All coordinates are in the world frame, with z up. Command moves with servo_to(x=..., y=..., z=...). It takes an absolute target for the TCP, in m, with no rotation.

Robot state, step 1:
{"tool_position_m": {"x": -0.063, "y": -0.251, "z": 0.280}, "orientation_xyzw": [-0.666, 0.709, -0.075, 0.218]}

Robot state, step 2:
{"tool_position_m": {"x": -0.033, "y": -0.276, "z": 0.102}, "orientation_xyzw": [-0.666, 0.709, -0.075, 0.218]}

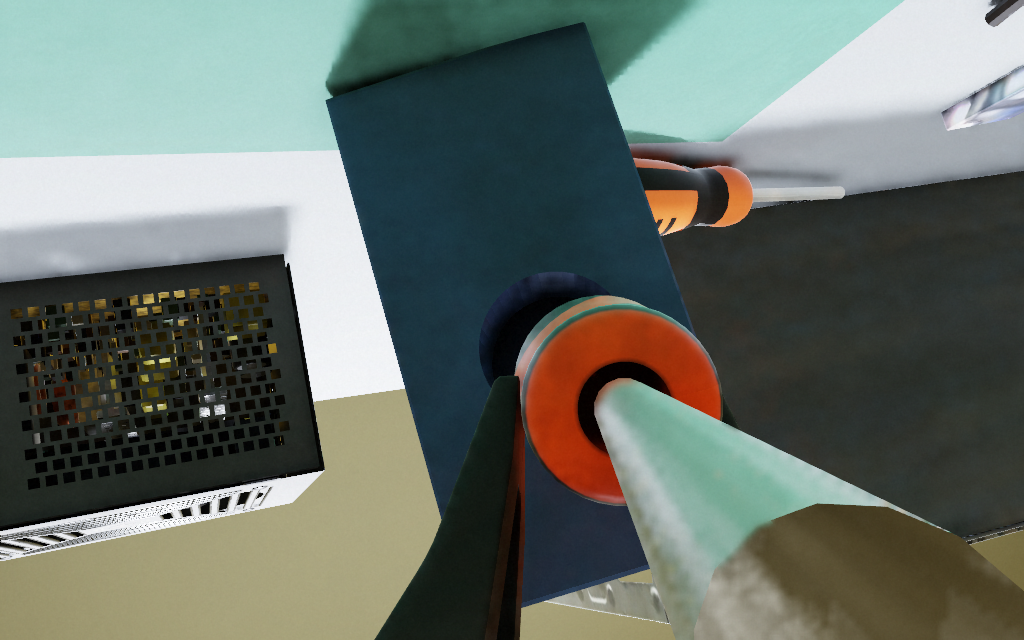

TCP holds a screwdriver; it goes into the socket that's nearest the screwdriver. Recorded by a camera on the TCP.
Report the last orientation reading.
[-0.666, 0.709, -0.075, 0.218]
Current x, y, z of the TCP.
{"x": -0.033, "y": -0.276, "z": 0.102}
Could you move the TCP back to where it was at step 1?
servo_to(x=-0.063, y=-0.251, z=0.280)
